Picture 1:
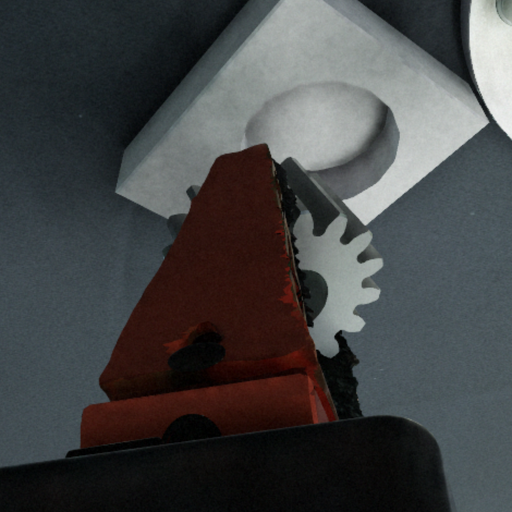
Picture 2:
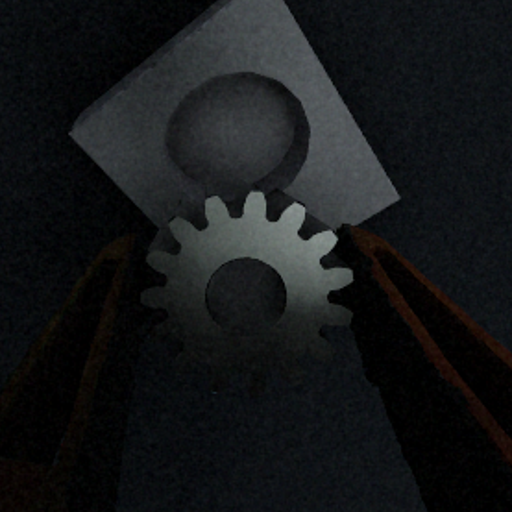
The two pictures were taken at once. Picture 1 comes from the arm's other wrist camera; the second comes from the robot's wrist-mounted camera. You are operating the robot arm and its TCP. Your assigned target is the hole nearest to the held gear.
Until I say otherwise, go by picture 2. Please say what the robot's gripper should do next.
Swing the held gear's rear end 22 degrees away from the camera, pivoting on its leading end. Shift the held gear 9.7 mm right and 17.4 mm towards the camera. Then guide it straight in.
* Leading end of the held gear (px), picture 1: x=249, y=233
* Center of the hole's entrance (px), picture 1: x=320, y=147
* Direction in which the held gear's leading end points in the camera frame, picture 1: [-0.35, -0.39, 0.85]
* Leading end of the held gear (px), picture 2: x=236, y=262
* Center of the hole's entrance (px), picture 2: x=237, y=146
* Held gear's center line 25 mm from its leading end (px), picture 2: x=245, y=296
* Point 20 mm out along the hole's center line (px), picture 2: x=249, y=175
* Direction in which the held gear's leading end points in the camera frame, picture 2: [0.05, -0.11, 0.99]
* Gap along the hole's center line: 30.1 mm
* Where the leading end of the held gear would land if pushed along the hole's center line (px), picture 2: x=222, y=204
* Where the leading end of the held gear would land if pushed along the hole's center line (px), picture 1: x=247, y=152
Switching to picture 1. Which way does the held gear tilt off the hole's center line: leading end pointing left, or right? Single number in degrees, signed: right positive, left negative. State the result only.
-20
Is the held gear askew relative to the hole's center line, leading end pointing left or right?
Left
